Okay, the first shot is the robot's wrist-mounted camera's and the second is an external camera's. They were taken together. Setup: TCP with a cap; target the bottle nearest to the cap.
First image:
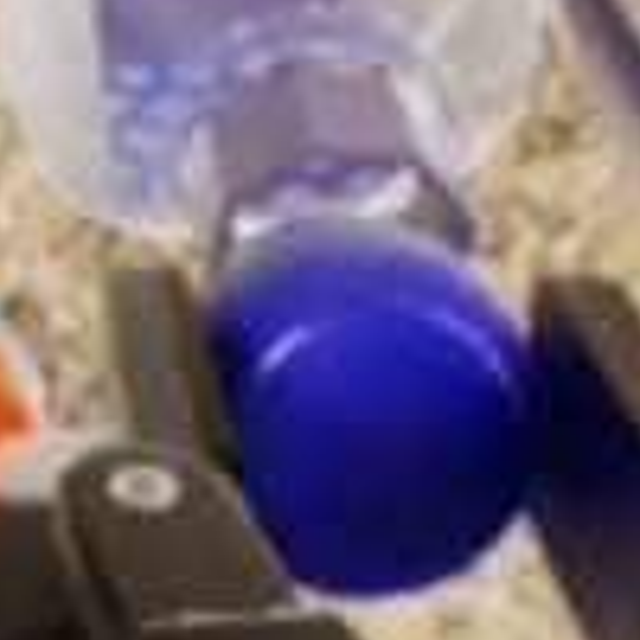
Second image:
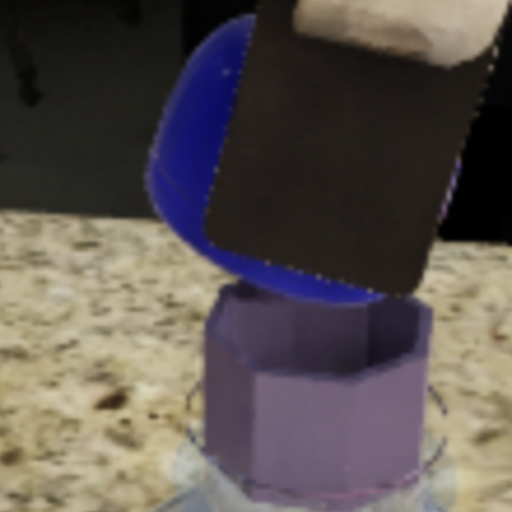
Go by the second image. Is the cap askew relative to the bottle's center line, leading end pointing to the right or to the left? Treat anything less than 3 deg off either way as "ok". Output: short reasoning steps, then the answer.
Leading end at (273, 227)
10 mm back along its center line: (306, 150)
If it were straight, that would be at (274, 145)
The difference has a component of 32.2 px to the right
At about 9.25 px/mm, that's 32.2 / 9.25 = 3.5 mm
Its back end leans asin(3.5 / 10) = 20° that way, so its leading end points to the left
So: Left
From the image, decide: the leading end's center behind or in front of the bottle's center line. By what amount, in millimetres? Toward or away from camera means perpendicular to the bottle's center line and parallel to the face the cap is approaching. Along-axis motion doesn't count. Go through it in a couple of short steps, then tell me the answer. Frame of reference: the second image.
The second image: leading end at (273, 227), bottle at (319, 318)
The first image: leading end at (332, 370), bottle at (340, 259)
Let g be the gap along the axis, d the offset away from the second image's camera, and s the offset to the right in the second image
s ≈ -5.3 mm
In the second image it looks 9.9 mm out along the axis: 0.86 g + 0.51 d + 0.01 s = 9.9
In the first image it looks -3.7 mm across the axis (right is positive): -0.96 d + 0.29 s = -3.7
Solving: g = 10.2 mm, d = 2.3 mm
So: Behind, 2.3 mm
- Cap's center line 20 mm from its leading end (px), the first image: (374, 449)
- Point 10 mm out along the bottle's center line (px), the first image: (359, 323)
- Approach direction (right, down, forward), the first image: [0.01, -0.50, 0.87]
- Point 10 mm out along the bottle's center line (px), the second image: (321, 239)
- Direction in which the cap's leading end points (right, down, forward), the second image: [-0.33, 0.86, 0.40]
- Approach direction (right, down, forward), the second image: [0.02, 0.92, 0.40]
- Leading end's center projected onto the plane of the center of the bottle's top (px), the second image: (272, 307)
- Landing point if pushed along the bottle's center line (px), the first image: (314, 303)
